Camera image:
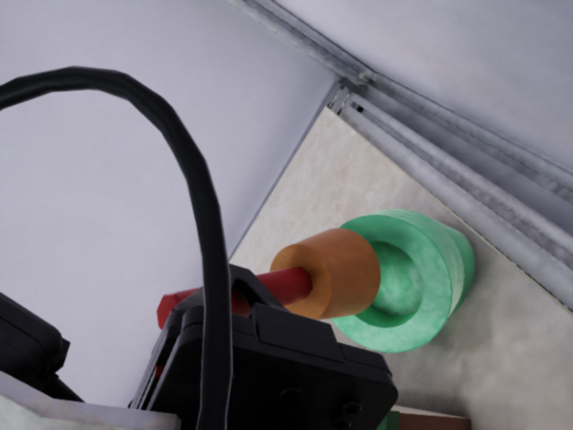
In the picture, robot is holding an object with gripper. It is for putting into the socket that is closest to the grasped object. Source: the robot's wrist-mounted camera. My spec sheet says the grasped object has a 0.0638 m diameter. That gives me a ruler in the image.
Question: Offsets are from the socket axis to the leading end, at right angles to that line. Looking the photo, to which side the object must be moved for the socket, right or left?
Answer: Right
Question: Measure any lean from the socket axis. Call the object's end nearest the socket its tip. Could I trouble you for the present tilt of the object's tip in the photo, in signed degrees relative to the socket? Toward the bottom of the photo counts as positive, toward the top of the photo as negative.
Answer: +5°
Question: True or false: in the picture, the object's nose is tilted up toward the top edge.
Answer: False
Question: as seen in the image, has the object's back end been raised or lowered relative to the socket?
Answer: it's been raised.
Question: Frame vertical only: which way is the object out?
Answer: Toward the top
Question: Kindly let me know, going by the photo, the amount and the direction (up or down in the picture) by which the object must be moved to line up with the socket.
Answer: Down, 13.5 mm
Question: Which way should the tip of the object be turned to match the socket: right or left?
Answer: Left
